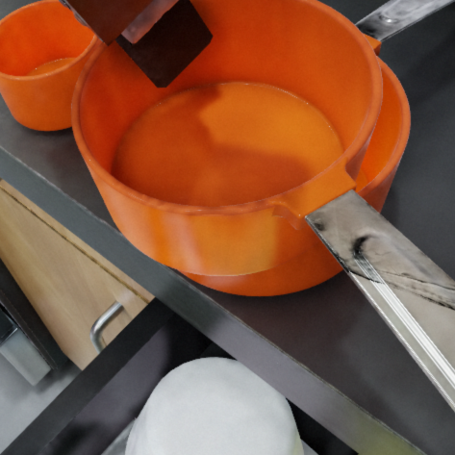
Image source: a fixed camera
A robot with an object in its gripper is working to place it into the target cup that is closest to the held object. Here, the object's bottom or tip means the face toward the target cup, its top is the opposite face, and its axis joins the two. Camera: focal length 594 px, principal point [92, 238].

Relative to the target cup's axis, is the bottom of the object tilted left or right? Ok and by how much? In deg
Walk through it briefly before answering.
Bottom at [222, 170]
30 mm back along its center line: [217, 98]
If it were straight, that would be at [217, 93]
The difference has a component of 0.4 px right
At about 4.11 px/mm, that's 0.4 / 4.11 = 0.1 mm
Its top leans asin(0.1 / 30) = 0° that way
So: 0°

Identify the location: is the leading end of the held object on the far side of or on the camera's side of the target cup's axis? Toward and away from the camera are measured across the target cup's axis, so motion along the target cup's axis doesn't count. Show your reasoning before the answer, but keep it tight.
Bottom at [222, 170], target cup at [255, 113]
Gap along the axis ≈ 4.7 mm
Pushed straight in, it lands at [223, 180]
Its miss has a component of 64.8 px towards the camera
Scale that way ≈ 2.44 px/mm
Offset = 64.8 / 2.44 = 26.6 mm
So: Camera's side

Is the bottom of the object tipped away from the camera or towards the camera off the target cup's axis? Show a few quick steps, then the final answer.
If it were straight, the object would be seen about 40° from end-on
It's seen about 37° from end-on
Its top leans 40 - 37 = 3° towards the camera, so its bottom points away from the camera
So: Away

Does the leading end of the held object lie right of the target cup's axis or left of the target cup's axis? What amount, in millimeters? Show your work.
Bottom at [222, 170], target cup at [255, 113]
Gap along the axis ≈ 4.7 mm
Pushed straight in, it lands at [223, 180]
Its miss has a component of 34.3 px left
Scale that way ≈ 3.36 px/mm
Offset = 34.3 / 3.36 = 10.2 mm
So: Left, 10.2 mm

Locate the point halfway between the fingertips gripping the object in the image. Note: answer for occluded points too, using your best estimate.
[173, 53]

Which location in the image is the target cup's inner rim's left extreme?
[124, 123]

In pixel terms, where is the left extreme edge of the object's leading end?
[105, 176]

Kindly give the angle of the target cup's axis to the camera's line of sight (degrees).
45°

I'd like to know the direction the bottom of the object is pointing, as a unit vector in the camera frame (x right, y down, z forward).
[0.23, 0.50, 0.84]

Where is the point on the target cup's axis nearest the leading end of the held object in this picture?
[255, 102]
